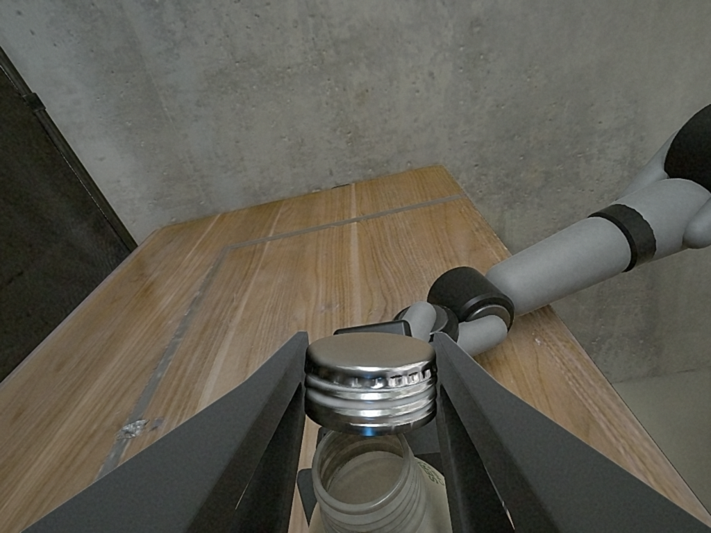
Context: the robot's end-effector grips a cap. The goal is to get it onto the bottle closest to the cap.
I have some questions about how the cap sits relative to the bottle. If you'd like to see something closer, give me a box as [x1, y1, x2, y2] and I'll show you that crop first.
[230, 243, 520, 533]
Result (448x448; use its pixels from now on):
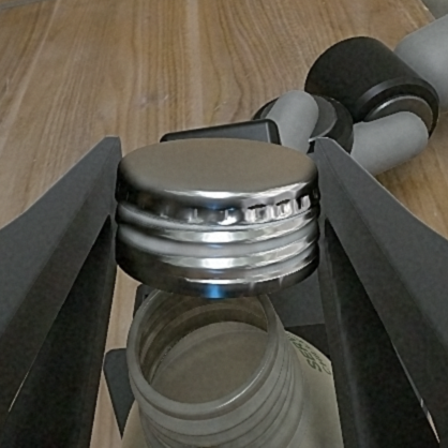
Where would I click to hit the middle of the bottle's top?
(200, 331)
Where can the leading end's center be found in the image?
(216, 247)
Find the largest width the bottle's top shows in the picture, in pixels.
161 px
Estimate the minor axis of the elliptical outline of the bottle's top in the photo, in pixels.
139 px
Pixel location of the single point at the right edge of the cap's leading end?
(314, 242)
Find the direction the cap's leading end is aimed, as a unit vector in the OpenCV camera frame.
[0.00, 1.00, 0.06]
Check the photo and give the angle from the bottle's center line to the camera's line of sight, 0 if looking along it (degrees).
35°
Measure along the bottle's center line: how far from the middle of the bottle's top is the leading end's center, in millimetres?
25.8 mm
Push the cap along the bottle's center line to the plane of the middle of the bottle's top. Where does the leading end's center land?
(241, 329)
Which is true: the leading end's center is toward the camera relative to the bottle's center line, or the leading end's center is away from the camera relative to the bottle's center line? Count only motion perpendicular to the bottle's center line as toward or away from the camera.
toward
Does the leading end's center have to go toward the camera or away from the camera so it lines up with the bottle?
away
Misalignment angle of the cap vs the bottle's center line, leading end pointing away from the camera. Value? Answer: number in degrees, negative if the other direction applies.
-24
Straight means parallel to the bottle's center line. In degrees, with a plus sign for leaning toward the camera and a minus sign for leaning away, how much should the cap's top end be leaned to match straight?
+24°
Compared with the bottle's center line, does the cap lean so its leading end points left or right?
left
